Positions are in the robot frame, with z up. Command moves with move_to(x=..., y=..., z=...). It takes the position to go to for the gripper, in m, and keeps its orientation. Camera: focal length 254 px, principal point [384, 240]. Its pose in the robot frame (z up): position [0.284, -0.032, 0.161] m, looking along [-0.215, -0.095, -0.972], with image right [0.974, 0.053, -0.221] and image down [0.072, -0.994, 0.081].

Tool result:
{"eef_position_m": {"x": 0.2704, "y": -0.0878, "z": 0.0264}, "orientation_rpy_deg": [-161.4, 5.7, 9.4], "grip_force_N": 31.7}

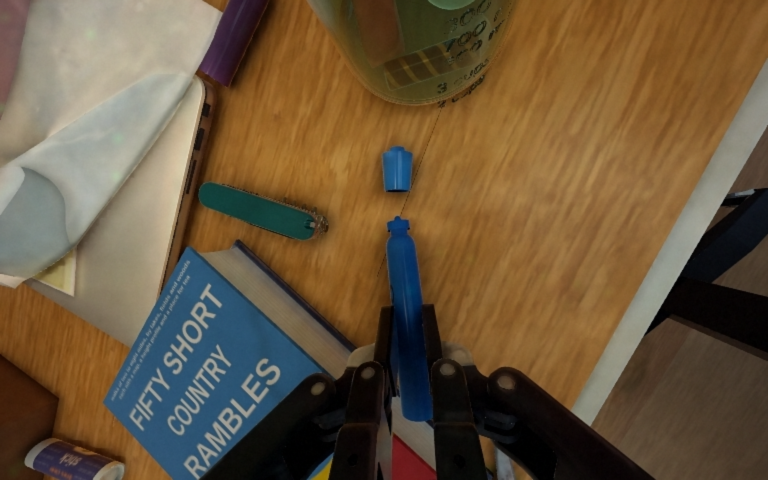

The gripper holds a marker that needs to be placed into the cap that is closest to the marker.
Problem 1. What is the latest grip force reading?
31.7 N
